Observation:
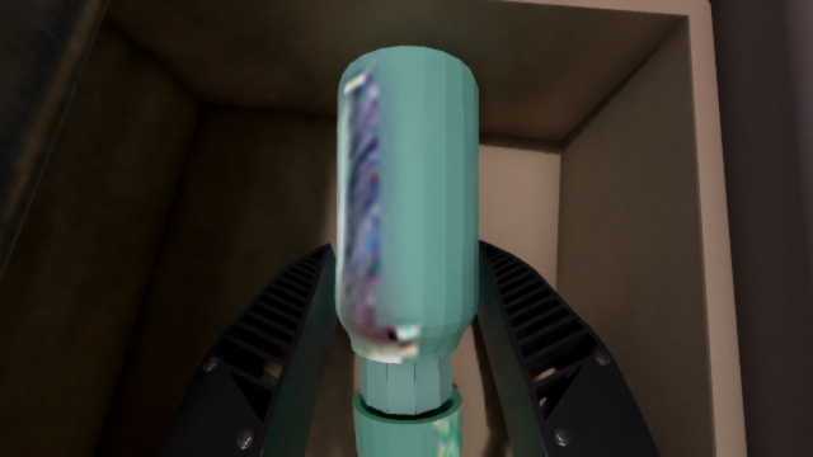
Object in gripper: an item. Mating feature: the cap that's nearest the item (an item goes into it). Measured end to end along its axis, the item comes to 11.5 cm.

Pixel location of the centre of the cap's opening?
(407, 395)
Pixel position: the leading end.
(406, 386)
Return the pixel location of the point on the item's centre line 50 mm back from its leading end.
(403, 253)
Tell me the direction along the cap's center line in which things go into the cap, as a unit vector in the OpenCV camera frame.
[0.01, 0.99, -0.16]
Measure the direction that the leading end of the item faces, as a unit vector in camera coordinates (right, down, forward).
[0.02, 1.00, -0.05]
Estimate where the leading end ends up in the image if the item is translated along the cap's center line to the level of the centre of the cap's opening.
(406, 395)
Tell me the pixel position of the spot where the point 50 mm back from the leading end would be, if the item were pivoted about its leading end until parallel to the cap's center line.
(404, 253)
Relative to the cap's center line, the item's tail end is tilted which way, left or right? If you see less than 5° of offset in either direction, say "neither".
neither
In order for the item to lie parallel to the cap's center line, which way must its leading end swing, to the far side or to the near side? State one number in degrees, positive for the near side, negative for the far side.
7
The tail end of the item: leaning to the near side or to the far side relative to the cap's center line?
Near side
